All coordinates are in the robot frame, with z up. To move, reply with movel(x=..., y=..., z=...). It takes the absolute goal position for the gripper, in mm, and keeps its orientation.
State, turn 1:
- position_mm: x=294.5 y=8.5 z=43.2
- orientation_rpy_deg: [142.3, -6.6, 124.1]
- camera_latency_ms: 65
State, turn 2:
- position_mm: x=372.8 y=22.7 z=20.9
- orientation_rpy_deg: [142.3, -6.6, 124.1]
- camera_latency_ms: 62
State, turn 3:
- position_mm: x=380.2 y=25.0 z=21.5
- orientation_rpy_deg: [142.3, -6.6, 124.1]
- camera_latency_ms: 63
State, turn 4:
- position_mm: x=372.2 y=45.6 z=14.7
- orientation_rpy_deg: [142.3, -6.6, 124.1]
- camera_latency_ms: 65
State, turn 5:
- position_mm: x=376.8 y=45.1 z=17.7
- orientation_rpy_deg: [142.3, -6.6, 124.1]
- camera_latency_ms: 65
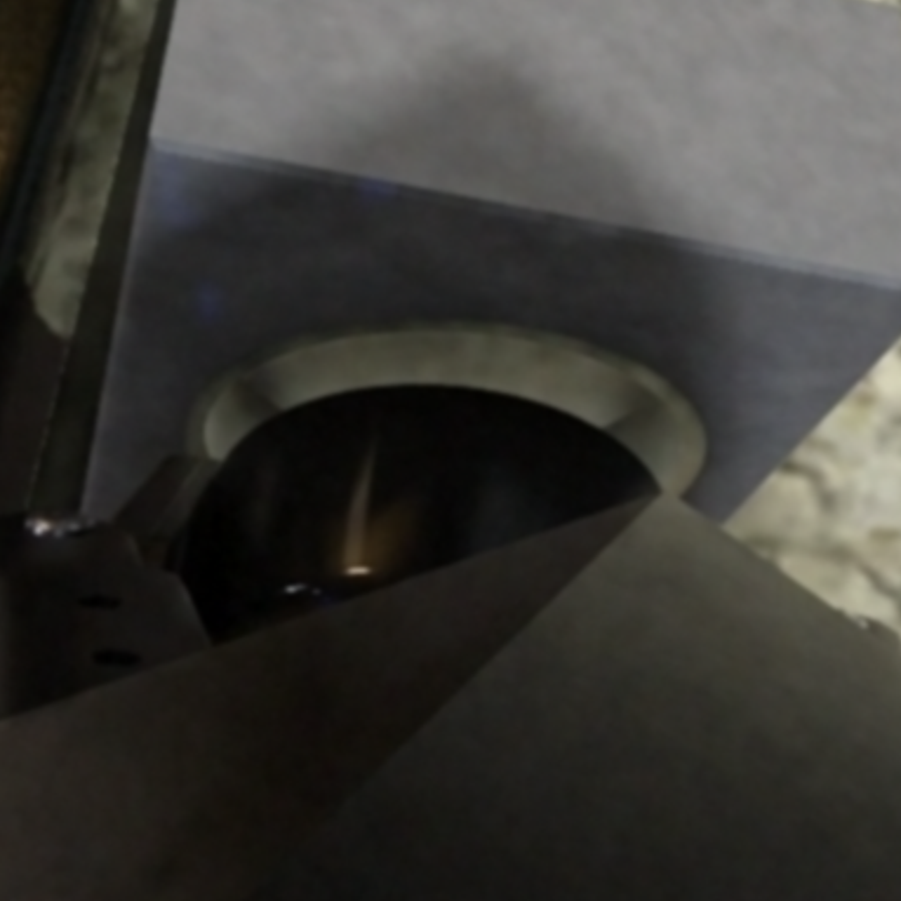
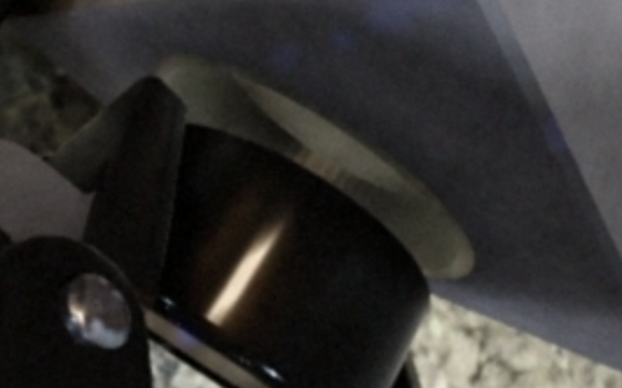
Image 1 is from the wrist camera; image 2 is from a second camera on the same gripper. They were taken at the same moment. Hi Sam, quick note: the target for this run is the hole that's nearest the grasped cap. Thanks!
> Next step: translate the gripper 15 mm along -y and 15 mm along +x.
movel(x=391.8, y=30.1, z=17.7)
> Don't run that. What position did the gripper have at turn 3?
x=380.2 y=25.0 z=21.5
